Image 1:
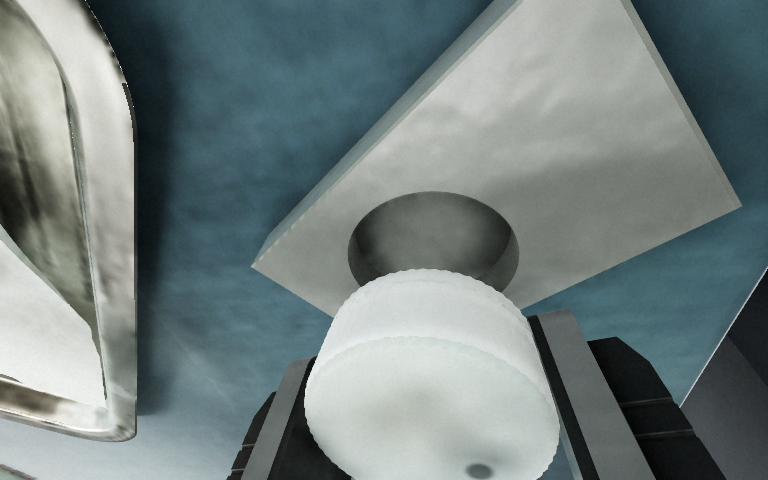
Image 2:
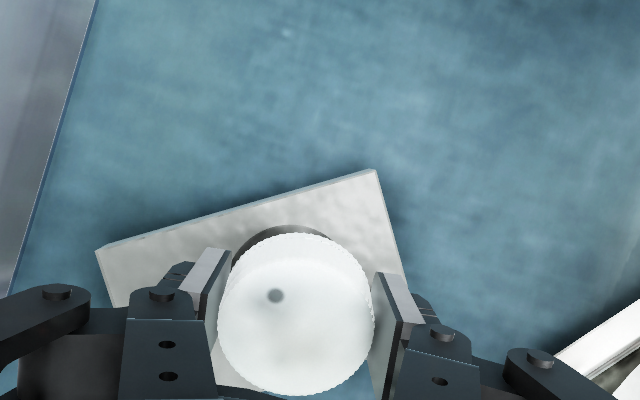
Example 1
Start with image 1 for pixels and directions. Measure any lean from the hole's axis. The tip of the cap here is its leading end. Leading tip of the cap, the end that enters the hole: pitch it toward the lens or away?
Toward the lens
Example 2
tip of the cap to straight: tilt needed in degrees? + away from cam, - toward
-14°
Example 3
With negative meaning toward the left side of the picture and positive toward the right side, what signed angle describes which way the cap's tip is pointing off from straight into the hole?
+3°
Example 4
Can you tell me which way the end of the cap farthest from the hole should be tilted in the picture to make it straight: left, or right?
Right
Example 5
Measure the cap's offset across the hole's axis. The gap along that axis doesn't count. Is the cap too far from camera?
Yes
